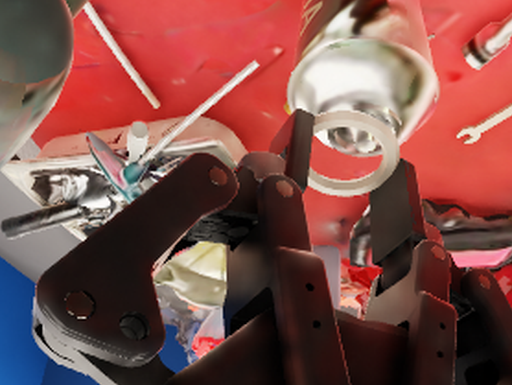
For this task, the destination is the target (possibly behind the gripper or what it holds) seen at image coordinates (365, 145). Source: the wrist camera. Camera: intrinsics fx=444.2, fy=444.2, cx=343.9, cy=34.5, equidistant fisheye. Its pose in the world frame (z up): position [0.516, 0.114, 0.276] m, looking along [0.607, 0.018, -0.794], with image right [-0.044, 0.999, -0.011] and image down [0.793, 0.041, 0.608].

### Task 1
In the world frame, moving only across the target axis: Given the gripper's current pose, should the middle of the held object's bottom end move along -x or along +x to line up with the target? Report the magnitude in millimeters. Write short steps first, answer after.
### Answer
Move right ≈ 7.9 mm, along [-0.06, 1.00, 0.00]
Move farther from the camera ≈ 4.4 mm, along [1.00, 0.06, 0.00]
x: 7.9 × -0.06 + 4.4 × 1.0 = 3.9 mm
So: 3.9 mm +x

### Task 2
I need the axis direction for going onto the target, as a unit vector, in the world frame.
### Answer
[0.00, 0.00, -1.00]

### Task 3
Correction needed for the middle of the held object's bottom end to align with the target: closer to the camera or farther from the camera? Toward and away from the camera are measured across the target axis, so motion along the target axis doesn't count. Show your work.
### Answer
Leading end at (344, 150), target at (365, 145)
Gap along the axis ≈ 5.8 mm
Pushed straight on, it lands at (344, 138)
Its miss has a component of 7.1 px closer to the camera
Scale that way ≈ 1.61 px/mm
Offset = 7.1 / 1.61 = 4.4 mm
So: farther

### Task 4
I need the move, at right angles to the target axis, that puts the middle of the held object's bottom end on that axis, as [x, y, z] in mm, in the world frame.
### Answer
[3.9, 8.2, 0.0]

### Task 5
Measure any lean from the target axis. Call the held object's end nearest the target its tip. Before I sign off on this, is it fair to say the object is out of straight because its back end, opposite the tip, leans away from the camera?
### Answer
No

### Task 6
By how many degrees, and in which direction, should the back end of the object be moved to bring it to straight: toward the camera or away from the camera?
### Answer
11°, away from the camera

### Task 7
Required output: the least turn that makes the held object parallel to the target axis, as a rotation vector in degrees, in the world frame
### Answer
[-1, 11, 0]

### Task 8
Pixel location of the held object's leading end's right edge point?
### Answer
(397, 150)

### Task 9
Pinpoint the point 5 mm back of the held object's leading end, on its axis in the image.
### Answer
(343, 159)

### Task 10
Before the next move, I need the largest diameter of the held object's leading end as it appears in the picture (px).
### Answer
107

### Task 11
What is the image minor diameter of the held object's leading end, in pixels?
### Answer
79

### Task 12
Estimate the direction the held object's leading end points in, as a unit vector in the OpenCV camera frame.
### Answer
[0.02, -0.45, 0.89]

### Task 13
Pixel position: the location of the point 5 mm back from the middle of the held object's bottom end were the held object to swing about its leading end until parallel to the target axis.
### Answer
(343, 161)
